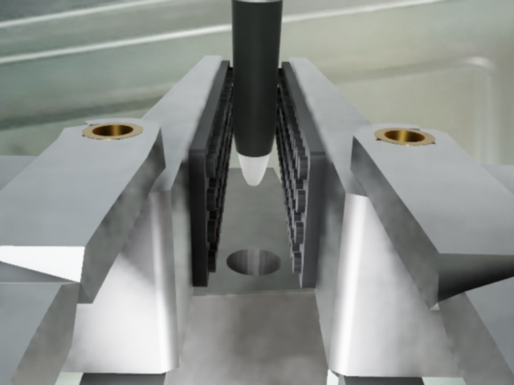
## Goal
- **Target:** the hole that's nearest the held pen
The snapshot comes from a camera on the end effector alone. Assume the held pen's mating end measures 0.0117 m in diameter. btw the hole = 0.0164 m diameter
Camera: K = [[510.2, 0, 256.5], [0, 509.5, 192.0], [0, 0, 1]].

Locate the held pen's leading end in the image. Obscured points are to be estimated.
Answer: (253, 183)

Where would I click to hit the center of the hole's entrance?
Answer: (254, 261)

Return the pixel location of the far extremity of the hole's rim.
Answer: (254, 248)

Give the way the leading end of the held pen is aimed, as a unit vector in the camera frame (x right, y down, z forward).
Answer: [-0.02, 0.87, 0.49]

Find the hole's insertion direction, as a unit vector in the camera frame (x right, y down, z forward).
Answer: [-0.03, 0.94, 0.35]

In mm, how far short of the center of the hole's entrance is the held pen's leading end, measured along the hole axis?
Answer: 25.2 mm

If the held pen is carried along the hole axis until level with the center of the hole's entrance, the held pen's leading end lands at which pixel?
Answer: (250, 264)

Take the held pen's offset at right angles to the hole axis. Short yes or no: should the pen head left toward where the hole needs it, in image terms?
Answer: No

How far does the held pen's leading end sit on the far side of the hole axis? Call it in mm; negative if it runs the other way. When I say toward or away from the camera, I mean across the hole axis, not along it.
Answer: -1.8

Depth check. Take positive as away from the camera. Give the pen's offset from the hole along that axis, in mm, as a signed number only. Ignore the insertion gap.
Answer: -1.8

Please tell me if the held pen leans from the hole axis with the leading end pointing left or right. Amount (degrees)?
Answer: Right, 0.7°

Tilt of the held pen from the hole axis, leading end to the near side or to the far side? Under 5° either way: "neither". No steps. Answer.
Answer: Far side

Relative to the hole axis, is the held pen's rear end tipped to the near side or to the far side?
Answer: Near side
